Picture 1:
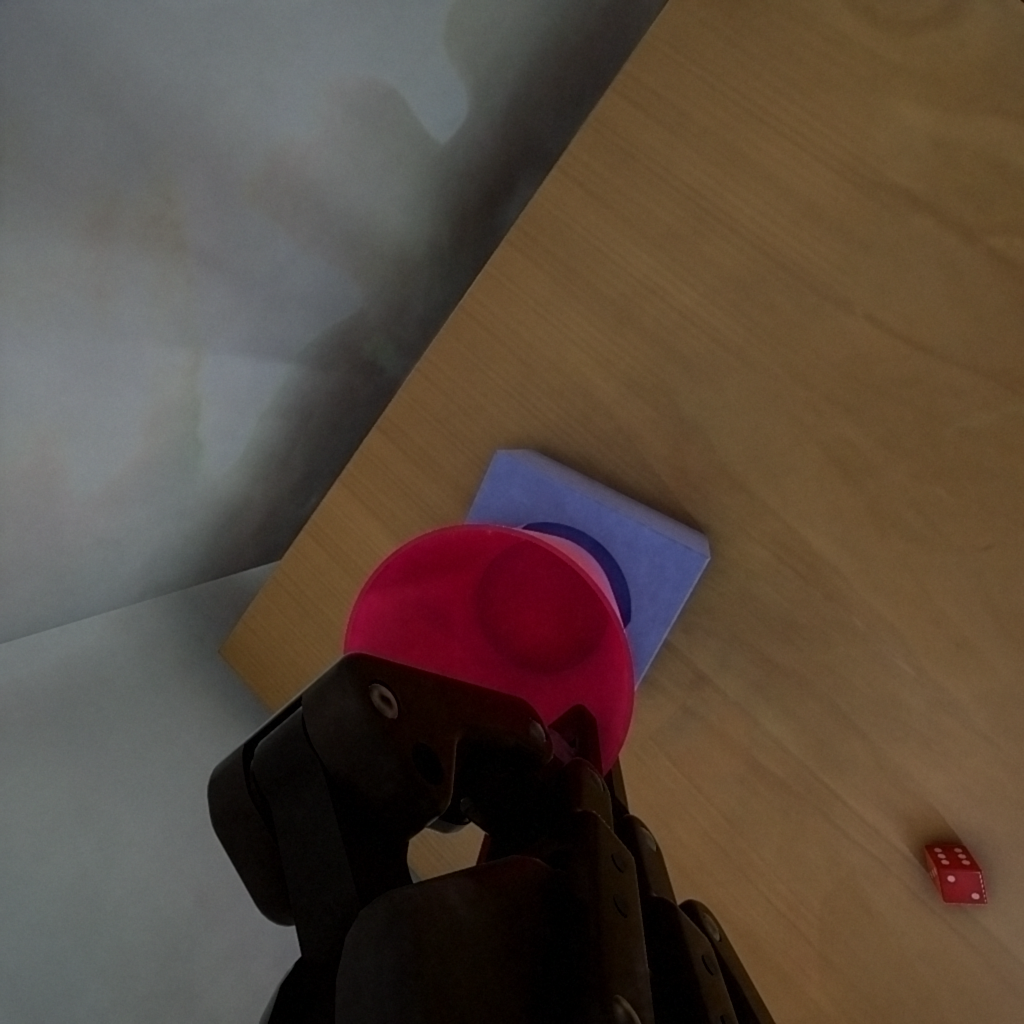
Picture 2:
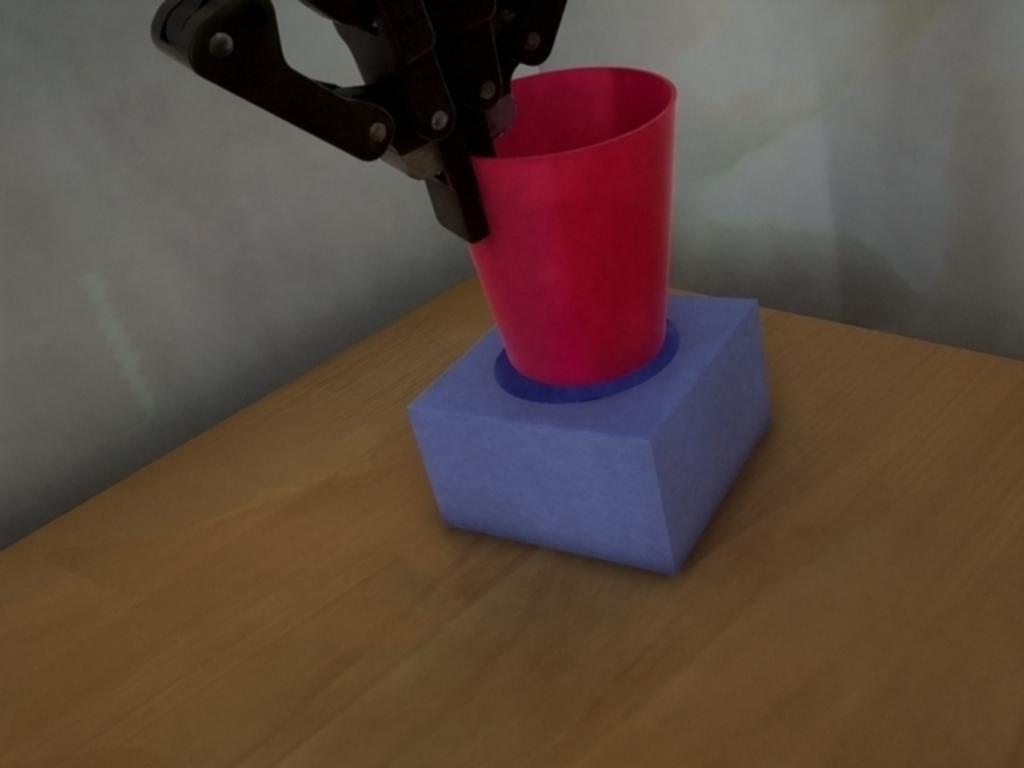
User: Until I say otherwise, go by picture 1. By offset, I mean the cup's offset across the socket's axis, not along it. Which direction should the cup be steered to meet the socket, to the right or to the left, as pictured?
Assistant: It should be steered to the right.
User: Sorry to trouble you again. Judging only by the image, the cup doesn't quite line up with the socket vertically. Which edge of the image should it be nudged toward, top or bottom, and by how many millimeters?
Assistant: Bottom, 0.8 mm
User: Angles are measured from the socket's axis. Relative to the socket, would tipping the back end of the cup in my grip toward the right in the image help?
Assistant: No
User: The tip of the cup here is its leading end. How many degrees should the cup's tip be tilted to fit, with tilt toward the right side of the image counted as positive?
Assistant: 4°
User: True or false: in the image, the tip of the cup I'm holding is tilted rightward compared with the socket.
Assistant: False
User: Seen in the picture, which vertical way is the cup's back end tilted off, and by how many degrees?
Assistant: Up, 3°
